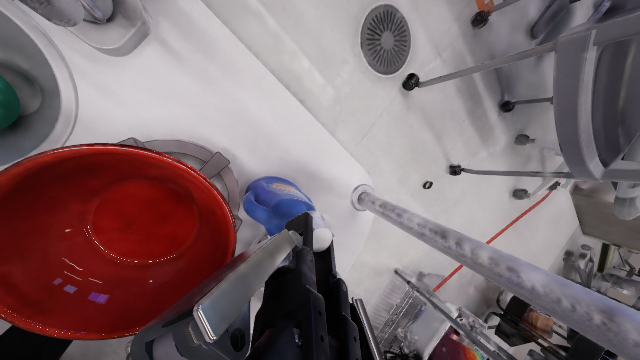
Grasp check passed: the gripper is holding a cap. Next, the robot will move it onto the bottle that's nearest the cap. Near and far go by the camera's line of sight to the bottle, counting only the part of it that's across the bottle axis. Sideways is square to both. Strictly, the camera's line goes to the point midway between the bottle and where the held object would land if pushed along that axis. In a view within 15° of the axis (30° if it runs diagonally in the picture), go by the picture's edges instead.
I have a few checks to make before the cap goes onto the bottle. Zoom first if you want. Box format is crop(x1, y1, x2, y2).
crop(260, 160, 360, 260)
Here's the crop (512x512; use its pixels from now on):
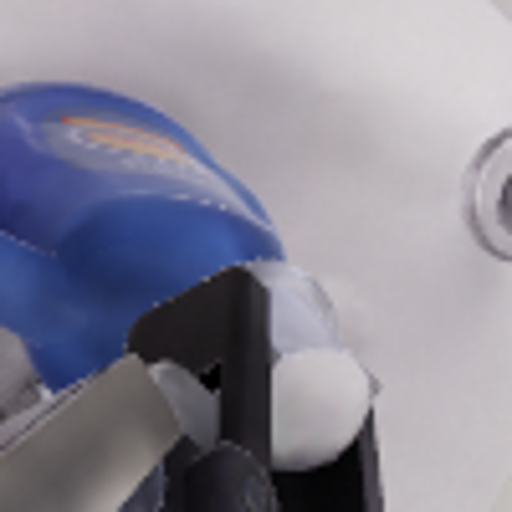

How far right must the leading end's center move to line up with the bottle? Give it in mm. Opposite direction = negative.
-10.2

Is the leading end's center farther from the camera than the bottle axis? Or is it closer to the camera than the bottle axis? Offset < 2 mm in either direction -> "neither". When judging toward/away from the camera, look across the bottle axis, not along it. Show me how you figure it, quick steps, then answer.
Leading end at (252, 334), bottle at (184, 347)
Gap along the axis ≈ 14.4 mm
Pushed straight on, it lands at (224, 299)
Its miss has a component of 14.1 px closer to the camera
Scale that way ≈ 5.09 px/mm
Offset = 14.1 / 5.09 = 2.8 mm
So: closer

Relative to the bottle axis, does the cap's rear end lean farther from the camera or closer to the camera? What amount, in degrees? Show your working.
If it were straight, the cap would be seen about 32° from end-on
It's seen about 34° from end-on
Its rear end leans 34 - 32 = 2° farther from the camera, so its leading end points closer to the camera
So: 2° farther

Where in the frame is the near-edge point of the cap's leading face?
(211, 276)

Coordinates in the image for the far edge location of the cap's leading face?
(290, 389)

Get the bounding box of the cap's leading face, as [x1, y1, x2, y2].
[173, 258, 327, 408]

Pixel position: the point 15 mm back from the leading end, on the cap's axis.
(286, 380)

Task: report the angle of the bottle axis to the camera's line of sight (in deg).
30

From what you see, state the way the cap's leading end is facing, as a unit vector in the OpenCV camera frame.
[-0.38, -0.25, 0.89]

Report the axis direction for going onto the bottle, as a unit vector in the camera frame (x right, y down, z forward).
[-0.38, -0.22, 0.90]

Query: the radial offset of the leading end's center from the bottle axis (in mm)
10.6
